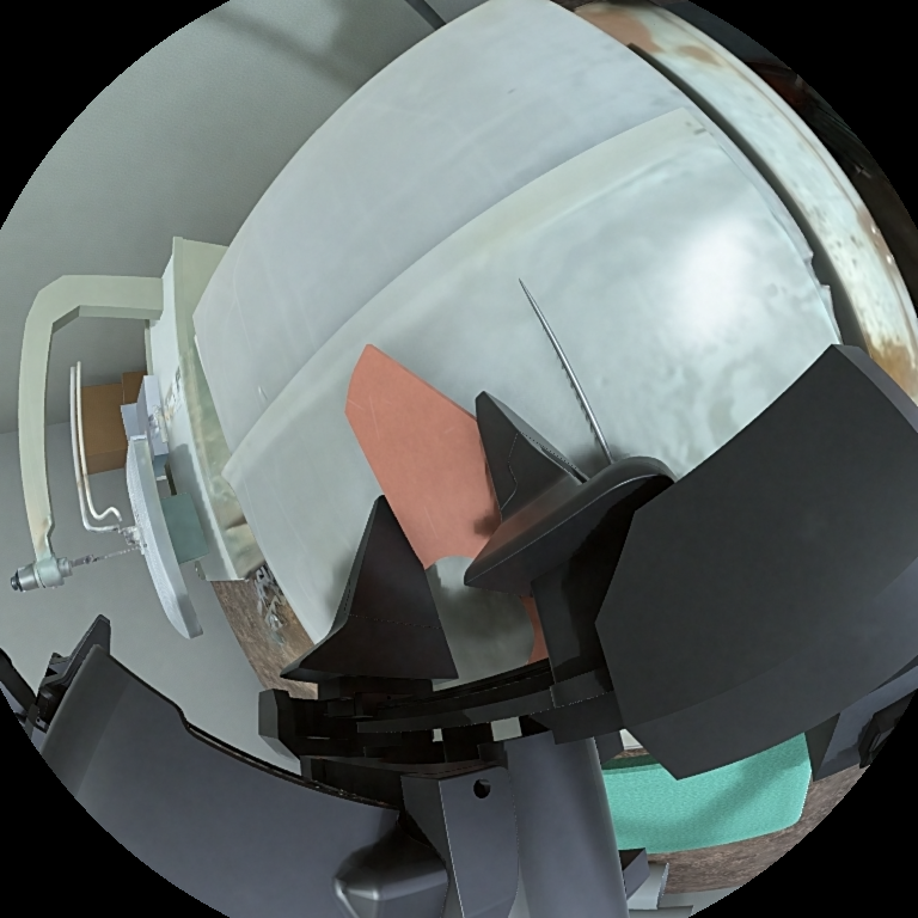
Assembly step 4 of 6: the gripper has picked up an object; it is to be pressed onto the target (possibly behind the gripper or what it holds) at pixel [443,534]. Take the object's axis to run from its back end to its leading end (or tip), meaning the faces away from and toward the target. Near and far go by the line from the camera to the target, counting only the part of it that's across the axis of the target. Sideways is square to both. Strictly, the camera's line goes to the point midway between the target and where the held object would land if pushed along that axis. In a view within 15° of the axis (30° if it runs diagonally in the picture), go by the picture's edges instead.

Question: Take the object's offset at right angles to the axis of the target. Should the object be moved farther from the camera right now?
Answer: Yes
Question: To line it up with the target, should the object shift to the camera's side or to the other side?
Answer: the other side
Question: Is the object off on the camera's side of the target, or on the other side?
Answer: the camera's side
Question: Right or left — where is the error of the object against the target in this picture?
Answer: Right
